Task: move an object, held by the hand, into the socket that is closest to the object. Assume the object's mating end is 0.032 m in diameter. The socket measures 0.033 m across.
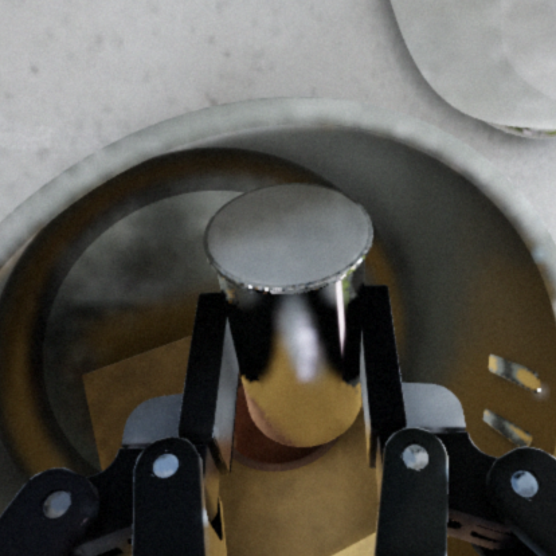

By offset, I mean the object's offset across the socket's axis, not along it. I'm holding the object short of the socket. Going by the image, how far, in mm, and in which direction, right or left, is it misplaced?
7.4 mm, right
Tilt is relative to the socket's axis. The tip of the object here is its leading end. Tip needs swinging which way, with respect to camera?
Toward the camera.
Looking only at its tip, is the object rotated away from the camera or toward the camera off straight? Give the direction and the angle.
Away from the camera, 4°
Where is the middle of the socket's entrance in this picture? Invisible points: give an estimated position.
[280, 412]
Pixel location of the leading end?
[305, 397]
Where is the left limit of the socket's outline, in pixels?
[223, 422]
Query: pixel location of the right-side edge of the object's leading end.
[360, 388]
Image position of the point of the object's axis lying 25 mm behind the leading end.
[299, 340]
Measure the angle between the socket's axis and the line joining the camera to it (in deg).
38°
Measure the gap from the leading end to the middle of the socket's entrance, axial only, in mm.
5.0 mm
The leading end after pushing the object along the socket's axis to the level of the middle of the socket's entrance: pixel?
[306, 408]
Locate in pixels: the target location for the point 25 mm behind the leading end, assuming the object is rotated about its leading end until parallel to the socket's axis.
[297, 335]
